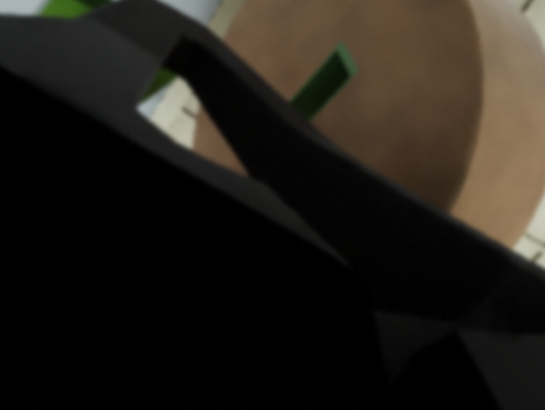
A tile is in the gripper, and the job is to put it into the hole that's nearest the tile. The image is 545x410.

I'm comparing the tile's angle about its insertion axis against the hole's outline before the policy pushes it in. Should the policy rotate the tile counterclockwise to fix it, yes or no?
Yes.
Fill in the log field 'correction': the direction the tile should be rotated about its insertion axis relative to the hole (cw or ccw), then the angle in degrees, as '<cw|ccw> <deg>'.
ccw 15
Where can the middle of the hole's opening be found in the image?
[299, 111]
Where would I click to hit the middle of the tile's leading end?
[156, 85]
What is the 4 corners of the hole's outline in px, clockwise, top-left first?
[336, 49], [350, 76], [262, 166], [254, 140]
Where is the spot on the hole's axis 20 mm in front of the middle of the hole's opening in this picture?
[219, 88]
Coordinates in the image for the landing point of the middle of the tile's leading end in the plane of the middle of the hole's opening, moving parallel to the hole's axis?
[294, 123]
